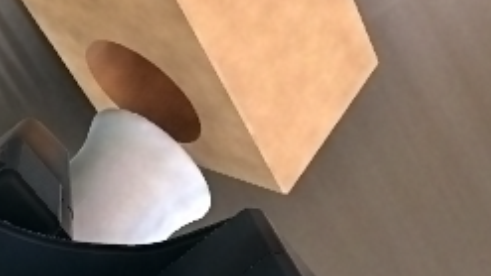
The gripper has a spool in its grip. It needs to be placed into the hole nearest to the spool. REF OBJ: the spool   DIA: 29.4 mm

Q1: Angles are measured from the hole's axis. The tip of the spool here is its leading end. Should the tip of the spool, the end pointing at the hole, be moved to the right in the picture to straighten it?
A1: No
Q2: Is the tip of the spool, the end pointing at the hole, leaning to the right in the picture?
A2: Yes
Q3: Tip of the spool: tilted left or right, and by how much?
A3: Right by 3°
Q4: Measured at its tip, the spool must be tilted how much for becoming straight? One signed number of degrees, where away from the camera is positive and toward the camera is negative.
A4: -5°
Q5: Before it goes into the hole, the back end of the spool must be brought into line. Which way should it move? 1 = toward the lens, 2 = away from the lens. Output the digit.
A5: 2
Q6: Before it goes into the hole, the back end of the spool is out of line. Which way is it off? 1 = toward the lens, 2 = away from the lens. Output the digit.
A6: 1
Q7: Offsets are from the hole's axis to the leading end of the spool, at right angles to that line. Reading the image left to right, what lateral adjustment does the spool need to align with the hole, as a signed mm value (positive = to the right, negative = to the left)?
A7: -11 mm
